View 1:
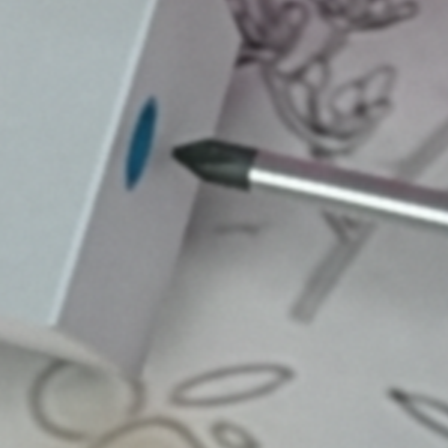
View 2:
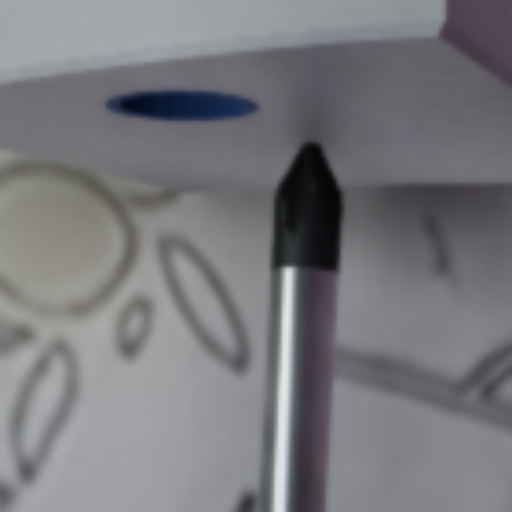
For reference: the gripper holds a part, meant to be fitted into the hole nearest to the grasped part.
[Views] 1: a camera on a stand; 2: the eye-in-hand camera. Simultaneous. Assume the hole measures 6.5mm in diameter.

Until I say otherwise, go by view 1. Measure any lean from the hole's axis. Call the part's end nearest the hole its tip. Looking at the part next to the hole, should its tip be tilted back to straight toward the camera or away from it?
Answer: Its tip should be tilted back toward the camera.
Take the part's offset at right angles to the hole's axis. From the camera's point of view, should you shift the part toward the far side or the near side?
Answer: The near side
